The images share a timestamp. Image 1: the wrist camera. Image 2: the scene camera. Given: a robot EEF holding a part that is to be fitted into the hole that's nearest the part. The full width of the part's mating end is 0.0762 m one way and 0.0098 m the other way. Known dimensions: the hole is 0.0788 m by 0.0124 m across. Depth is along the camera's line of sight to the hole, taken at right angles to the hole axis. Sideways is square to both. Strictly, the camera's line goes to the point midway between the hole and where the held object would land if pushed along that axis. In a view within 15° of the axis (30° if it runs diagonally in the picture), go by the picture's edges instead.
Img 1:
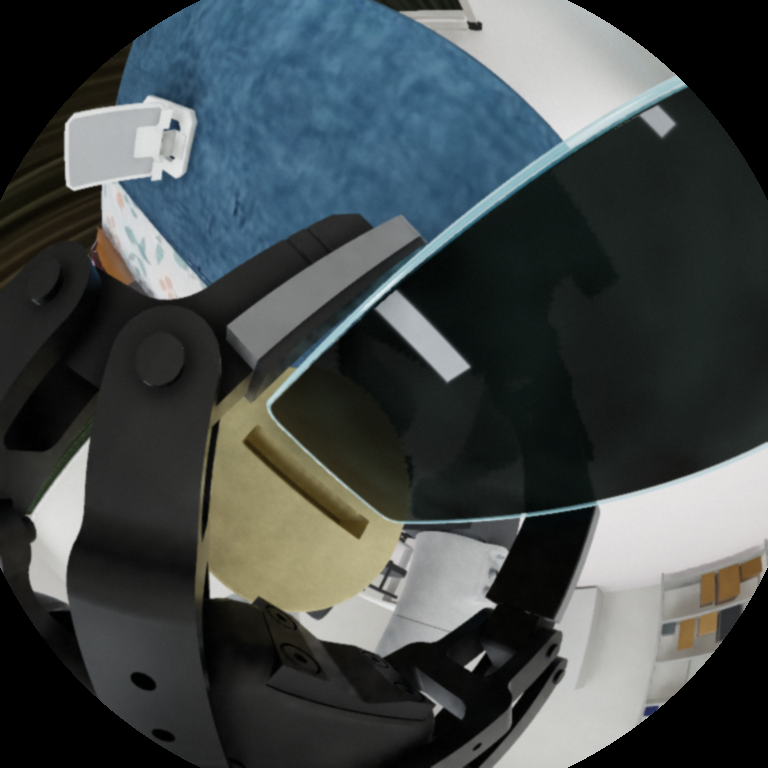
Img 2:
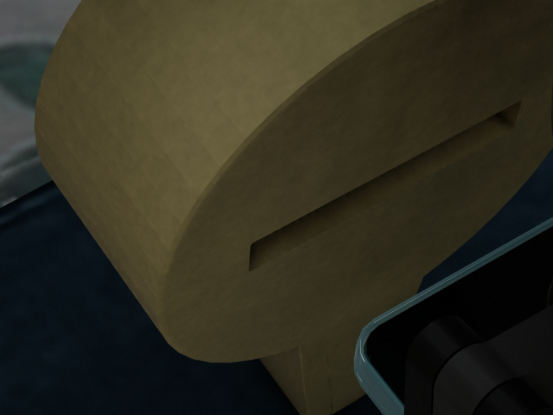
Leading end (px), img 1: [334, 464]
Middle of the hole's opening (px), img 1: [309, 487]
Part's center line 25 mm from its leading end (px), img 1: [368, 455]
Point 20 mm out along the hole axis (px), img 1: [328, 484]
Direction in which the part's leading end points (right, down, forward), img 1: [-0.61, 0.35, 0.72]
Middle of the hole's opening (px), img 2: [388, 184]
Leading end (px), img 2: [471, 271]
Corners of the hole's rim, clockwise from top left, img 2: [250, 244], [522, 99], [513, 129], [248, 272]
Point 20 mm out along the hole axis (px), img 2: [438, 244]
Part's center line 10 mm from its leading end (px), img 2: [497, 302]
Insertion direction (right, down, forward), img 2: [-0.55, -0.71, 0.43]
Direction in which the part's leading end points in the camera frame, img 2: [-0.56, -0.70, 0.45]
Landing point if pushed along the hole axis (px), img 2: [402, 189]
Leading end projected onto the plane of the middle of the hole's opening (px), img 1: [308, 471]

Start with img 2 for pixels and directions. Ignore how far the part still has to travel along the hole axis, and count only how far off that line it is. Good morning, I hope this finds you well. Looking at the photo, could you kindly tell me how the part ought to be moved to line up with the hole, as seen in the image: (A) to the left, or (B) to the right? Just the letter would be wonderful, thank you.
A

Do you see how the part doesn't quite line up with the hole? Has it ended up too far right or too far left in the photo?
It's ended up too far right.

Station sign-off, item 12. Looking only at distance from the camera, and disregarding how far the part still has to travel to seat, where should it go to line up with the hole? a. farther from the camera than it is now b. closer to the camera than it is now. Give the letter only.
b

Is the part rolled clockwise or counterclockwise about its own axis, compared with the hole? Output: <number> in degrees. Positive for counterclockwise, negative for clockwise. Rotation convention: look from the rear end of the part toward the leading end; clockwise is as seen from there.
-1

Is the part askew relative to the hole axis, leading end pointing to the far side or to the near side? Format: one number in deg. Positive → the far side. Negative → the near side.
1

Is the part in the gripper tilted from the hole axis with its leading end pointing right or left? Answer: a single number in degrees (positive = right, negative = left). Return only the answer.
-1

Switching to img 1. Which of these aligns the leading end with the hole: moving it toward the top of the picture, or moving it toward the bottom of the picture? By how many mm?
7.9 mm down

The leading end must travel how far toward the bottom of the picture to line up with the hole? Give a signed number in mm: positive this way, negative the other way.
7.9

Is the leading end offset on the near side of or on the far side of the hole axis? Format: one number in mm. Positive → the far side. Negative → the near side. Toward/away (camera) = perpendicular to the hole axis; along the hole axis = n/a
1.3

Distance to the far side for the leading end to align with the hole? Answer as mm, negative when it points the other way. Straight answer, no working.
-1.3
